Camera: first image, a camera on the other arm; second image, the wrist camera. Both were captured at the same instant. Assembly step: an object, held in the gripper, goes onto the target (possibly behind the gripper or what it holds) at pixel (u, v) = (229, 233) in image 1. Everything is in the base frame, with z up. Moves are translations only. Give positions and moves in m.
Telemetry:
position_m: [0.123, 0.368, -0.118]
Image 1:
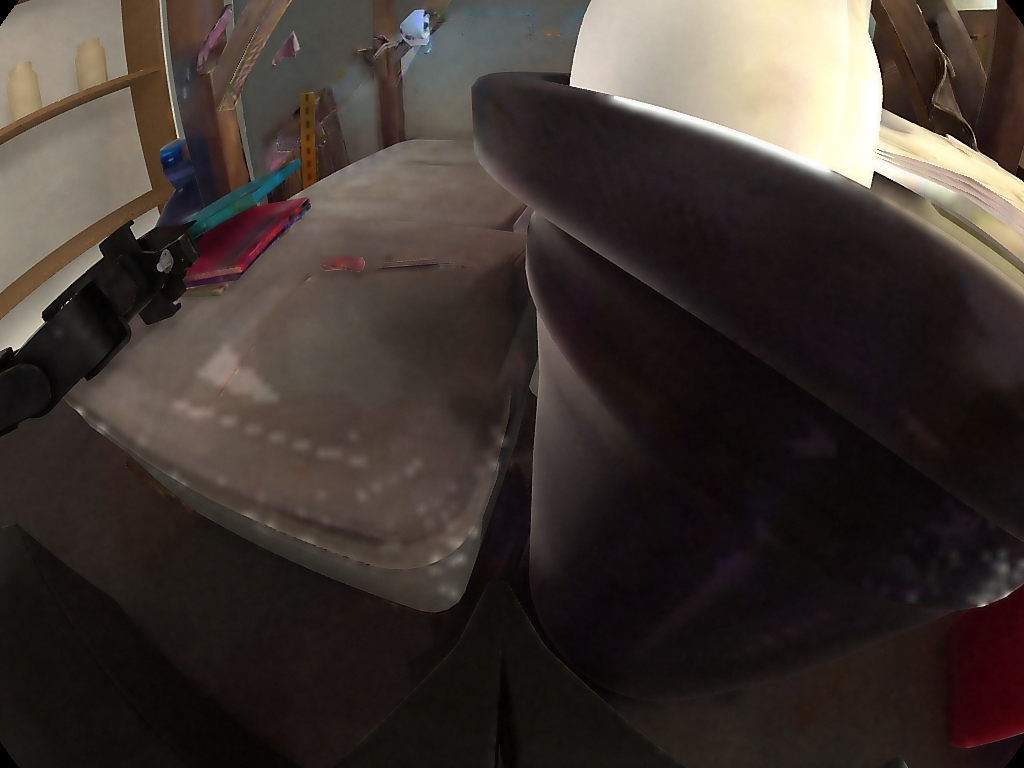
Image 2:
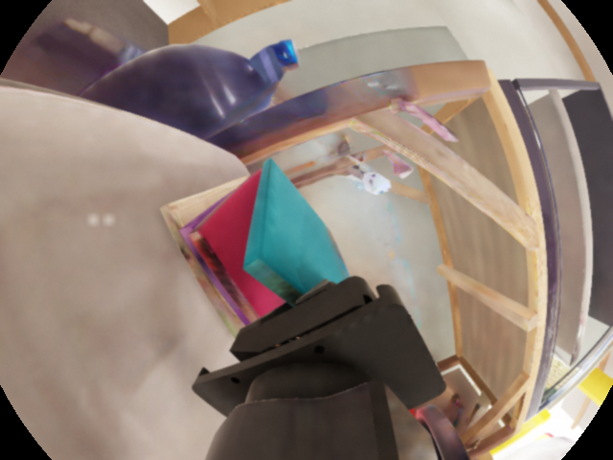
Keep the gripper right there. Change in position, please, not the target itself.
[0.000, 0.000, 0.000]
